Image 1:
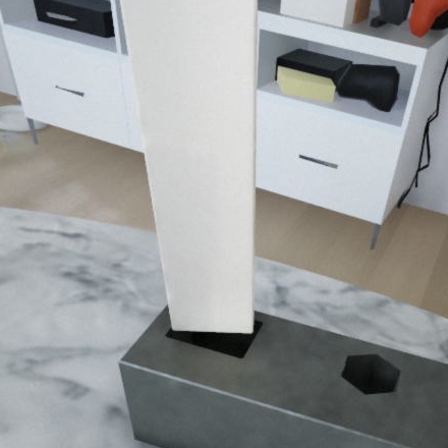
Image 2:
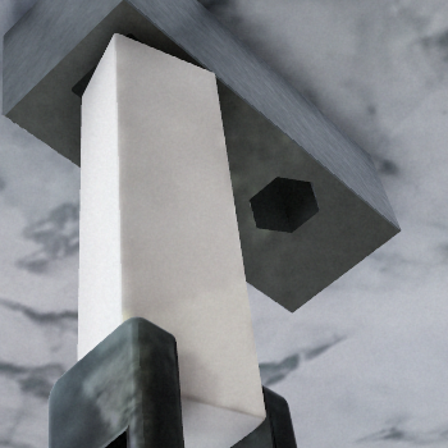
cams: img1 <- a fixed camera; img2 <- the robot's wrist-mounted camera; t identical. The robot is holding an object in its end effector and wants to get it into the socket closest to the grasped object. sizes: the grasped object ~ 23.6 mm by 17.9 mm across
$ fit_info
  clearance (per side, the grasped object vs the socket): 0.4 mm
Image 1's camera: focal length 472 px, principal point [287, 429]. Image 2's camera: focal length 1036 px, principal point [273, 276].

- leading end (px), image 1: [215, 313]
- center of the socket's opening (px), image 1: [215, 329]
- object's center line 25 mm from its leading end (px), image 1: [209, 236]
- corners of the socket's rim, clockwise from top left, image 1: [191, 302], [263, 322], [242, 359], [163, 336]
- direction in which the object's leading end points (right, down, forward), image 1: [-0.06, 0.63, 0.78]
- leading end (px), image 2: [148, 85]
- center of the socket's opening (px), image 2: [141, 94]
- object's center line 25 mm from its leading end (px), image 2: [153, 155]
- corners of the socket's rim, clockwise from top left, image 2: [69, 89], [129, 32], [210, 98], [151, 150]
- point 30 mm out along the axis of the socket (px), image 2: [154, 177]
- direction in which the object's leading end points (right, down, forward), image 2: [-0.12, -0.68, 0.72]
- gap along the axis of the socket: 2.5 mm
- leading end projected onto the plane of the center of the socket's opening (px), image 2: [147, 78]
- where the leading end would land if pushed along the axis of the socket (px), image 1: [215, 320]

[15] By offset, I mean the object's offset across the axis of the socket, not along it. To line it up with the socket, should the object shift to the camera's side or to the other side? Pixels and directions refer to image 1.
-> the camera's side

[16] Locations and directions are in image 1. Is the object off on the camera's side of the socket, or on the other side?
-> the other side

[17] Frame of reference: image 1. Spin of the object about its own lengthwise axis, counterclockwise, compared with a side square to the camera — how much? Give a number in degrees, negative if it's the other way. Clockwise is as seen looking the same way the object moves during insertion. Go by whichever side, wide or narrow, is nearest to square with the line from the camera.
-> -6.5

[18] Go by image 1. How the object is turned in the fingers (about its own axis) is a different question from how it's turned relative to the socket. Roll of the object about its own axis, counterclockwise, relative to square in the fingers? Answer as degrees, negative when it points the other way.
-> 16.1

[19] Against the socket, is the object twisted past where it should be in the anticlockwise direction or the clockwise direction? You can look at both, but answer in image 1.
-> anticlockwise

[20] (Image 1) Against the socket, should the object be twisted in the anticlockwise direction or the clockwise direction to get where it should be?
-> clockwise

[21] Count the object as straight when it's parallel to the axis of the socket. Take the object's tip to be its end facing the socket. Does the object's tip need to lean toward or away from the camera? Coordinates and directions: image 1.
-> It needs to lean toward the camera.

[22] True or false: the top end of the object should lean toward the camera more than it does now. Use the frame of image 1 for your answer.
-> False

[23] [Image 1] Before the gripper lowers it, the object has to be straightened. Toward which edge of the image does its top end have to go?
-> Right

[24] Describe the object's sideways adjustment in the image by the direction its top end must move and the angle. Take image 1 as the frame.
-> Right, 2.7°

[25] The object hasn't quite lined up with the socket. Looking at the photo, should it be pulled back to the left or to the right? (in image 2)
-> It should be pulled back to the left.

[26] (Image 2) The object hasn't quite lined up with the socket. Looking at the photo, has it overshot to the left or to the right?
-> It has overshot to the right.
